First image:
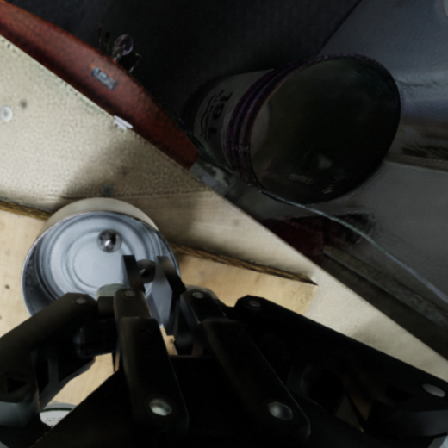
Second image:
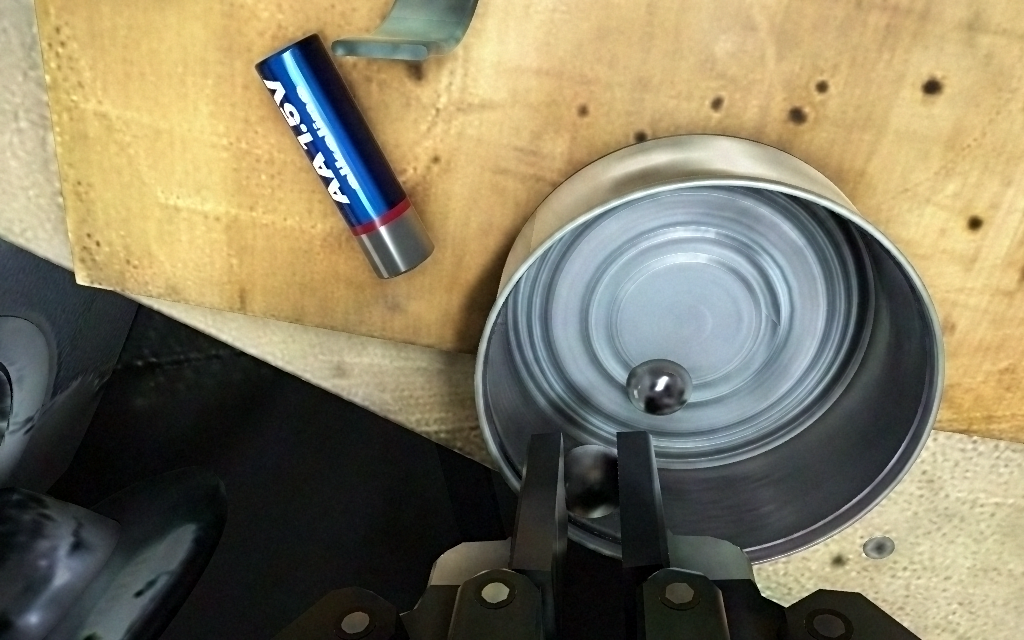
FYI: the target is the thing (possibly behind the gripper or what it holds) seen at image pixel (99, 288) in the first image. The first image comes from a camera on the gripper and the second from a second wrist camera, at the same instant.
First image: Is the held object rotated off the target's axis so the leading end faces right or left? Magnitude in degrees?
Right, 2 degrees

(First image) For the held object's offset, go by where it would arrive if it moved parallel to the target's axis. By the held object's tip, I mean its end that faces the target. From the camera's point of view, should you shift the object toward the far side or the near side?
The far side

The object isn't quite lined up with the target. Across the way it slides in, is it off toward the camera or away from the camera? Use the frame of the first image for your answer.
toward

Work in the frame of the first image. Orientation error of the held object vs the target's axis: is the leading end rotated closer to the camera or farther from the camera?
Closer
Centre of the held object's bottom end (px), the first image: x=143, y=270
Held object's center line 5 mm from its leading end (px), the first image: x=145, y=276
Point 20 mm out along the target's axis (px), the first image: x=101, y=308
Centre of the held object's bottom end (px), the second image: x=590, y=478
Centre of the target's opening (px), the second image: x=701, y=398
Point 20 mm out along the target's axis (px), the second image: x=715, y=462
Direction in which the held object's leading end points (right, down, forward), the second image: [0.10, -0.27, 0.96]
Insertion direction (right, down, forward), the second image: [0.08, -0.45, 0.89]
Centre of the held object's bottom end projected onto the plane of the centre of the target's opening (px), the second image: x=590, y=461
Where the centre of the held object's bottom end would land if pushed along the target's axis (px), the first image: x=142, y=265

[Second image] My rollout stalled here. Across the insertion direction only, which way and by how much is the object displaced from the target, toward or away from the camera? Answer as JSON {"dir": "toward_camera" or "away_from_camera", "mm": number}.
{"dir": "away_from_camera", "mm": 12}
